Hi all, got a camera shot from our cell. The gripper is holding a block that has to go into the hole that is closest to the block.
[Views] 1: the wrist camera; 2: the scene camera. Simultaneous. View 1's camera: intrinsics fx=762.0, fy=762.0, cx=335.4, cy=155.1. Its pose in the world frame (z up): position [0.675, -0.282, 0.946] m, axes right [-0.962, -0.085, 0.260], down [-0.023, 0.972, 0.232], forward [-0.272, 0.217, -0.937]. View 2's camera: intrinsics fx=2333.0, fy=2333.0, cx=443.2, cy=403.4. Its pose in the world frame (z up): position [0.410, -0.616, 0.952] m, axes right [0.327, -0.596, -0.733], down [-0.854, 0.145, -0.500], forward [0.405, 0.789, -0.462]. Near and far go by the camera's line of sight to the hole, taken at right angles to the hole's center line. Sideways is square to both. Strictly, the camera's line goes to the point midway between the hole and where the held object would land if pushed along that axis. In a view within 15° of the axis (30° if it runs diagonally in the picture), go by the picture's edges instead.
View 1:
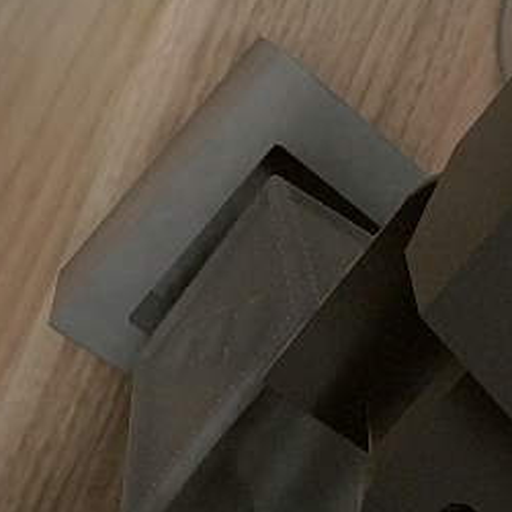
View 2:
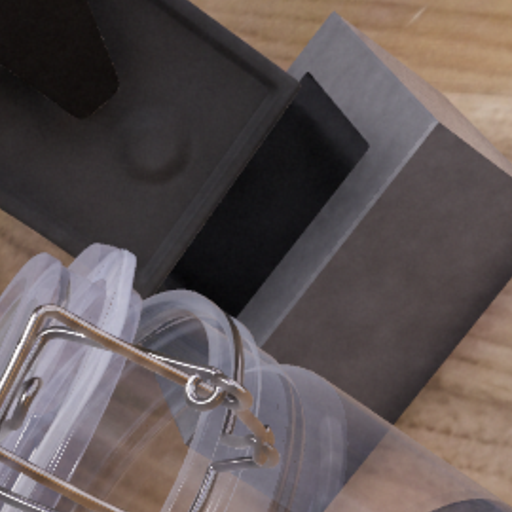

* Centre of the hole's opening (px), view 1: (287, 294)
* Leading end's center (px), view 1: (299, 320)
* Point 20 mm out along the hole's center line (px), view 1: (305, 330)
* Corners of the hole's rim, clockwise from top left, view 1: (276, 141), (434, 271), (297, 432), (125, 320)
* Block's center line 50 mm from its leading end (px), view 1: (337, 477)
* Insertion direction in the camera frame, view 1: [-0.26, -0.23, 0.94]
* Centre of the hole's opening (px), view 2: (257, 209)
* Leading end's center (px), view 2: (206, 176)
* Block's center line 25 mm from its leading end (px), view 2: (108, 108)
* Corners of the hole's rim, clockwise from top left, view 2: (307, 70), (370, 146), (202, 361), (155, 266)
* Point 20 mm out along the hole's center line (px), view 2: (183, 158)
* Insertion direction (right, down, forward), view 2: [0.73, 0.50, 0.46]
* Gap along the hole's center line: 13.4 mm
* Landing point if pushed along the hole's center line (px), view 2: (255, 210)
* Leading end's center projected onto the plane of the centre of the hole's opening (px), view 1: (287, 297)

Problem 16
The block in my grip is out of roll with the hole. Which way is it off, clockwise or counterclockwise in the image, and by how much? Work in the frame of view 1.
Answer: Counterclockwise, by 6.1°.

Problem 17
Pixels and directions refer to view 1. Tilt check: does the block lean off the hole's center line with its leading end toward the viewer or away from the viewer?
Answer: Toward

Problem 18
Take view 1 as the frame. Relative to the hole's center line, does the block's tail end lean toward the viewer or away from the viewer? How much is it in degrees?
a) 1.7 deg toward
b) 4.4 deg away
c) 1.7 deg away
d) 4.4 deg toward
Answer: b

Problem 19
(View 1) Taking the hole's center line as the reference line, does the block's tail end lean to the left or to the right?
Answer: Left

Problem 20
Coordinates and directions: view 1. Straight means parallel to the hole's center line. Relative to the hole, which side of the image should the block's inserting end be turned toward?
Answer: Left
